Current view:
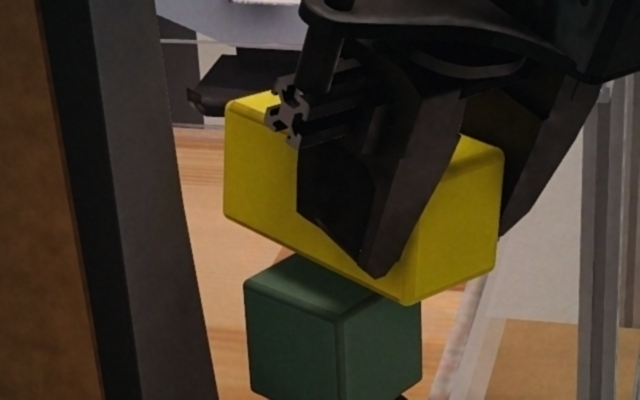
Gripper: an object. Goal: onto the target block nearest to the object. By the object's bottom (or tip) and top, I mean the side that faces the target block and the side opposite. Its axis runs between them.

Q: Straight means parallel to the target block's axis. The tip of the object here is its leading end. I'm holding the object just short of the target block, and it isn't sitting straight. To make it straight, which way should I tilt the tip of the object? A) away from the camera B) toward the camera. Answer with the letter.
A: A
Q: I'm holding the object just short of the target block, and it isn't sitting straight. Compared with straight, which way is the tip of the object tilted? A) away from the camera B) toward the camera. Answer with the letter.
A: B
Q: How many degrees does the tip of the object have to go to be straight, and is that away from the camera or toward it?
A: 2°, away from the camera
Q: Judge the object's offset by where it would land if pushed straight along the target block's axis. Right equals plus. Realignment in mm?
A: -5.4 mm
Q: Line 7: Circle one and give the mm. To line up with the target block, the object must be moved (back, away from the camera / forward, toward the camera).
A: Forward, toward the camera, 1.8 mm
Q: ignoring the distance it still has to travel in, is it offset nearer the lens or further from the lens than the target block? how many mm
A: further from the lens, 1.8 mm
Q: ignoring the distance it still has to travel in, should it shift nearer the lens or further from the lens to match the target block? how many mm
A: nearer the lens, 1.8 mm
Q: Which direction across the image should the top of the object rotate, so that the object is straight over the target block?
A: Left
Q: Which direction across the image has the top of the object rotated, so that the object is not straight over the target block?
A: Right
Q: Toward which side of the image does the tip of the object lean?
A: Left
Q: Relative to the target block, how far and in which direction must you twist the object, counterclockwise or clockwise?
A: Twist it 5° counterclockwise.
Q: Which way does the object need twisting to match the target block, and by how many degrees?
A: Counterclockwise, 5°
